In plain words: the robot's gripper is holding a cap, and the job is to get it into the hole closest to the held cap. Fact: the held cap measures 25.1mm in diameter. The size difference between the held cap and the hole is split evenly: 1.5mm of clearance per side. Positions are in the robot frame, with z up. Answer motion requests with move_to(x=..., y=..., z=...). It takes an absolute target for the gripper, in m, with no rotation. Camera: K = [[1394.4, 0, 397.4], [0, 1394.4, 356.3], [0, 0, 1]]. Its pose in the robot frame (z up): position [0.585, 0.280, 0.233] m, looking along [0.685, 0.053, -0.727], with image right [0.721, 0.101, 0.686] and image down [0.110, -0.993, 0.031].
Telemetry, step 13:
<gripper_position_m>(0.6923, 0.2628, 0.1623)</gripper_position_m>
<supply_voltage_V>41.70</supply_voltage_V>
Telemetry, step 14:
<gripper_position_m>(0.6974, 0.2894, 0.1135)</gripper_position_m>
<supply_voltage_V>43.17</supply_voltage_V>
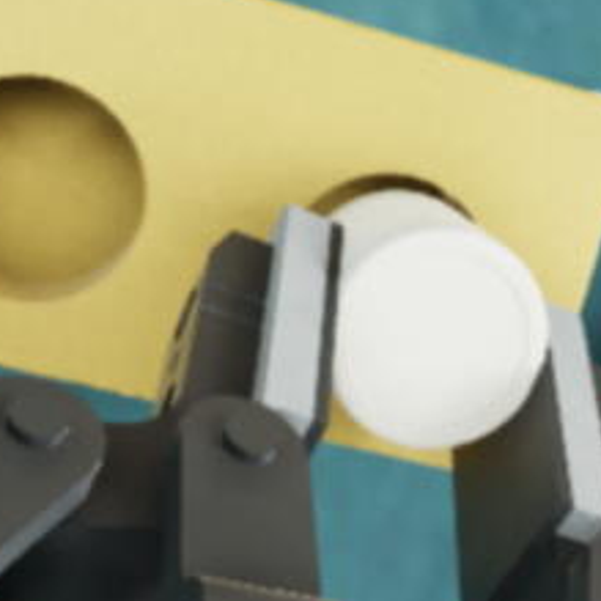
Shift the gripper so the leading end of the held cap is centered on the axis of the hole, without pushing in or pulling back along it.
move_to(x=0.6974, y=0.2893, z=0.1135)
